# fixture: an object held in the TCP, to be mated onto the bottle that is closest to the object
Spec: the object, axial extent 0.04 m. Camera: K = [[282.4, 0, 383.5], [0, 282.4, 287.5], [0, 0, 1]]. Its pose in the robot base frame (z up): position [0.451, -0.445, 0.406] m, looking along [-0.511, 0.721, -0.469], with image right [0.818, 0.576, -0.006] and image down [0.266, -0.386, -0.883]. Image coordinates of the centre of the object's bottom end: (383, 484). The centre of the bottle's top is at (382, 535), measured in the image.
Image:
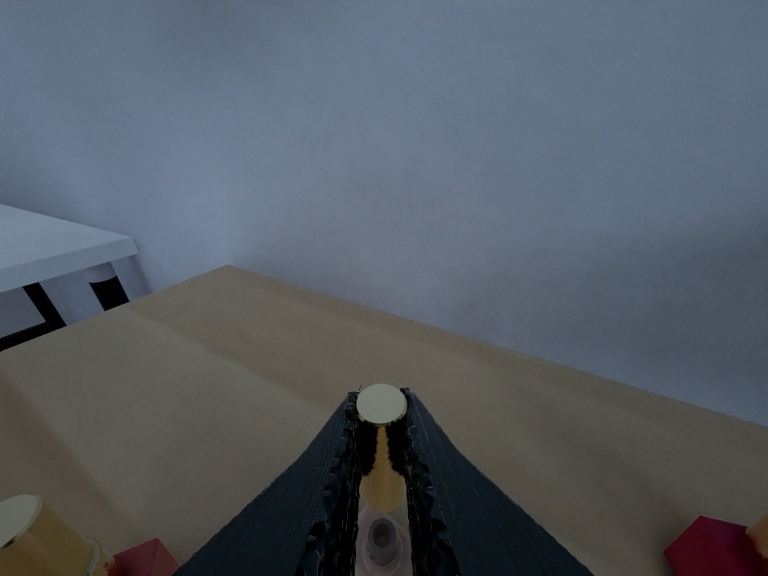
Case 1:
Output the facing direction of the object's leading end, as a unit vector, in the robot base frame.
[0.02, 0.00, -1.00]

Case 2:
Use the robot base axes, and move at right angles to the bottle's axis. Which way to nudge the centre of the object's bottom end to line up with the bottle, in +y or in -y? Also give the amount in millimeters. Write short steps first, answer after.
Move right ≈ -0.8 mm, along [0.81, 0.59, 0.00]
Move away from the camera ≈ -6.8 mm, along [-0.59, 0.81, 0.00]
y: -0.8 × 0.59 + -6.8 × 0.81 = -6.0 mm
So: -y, 6.0 mm

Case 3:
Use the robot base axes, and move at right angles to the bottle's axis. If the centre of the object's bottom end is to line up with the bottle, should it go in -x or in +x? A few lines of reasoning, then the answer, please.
Move right ≈ -0.8 mm, along [0.81, 0.59, 0.00]
Move away from the camera ≈ -6.8 mm, along [-0.59, 0.81, 0.00]
x: -0.8 × 0.81 + -6.8 × -0.59 = 3.4 mm
So: +x

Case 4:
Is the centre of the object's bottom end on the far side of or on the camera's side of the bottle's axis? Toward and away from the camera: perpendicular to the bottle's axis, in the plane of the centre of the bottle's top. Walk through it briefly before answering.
Leading end at (383, 484), bottle at (382, 535)
Gap along the axis ≈ 18.2 mm
Pushed straight on, it lands at (384, 512)
Its miss has a component of 22.9 px away from the camera
Scale that way ≈ 3.39 px/mm
Offset = 22.9 / 3.39 = 6.8 mm
So: Far side

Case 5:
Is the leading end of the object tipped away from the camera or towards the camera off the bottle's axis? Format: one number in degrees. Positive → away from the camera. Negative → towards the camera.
0

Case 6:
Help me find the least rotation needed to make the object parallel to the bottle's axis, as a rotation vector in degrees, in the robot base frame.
[0, 1, 0]

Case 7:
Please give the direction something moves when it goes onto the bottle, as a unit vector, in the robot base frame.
[0.00, 0.00, -1.00]

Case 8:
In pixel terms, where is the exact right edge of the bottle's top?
(397, 534)

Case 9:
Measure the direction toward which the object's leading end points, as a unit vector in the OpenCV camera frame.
[0.02, 0.89, 0.46]

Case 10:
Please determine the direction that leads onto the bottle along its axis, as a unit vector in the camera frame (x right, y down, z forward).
[0.01, 0.88, 0.47]

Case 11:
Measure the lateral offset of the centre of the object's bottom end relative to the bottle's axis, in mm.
6.8 mm
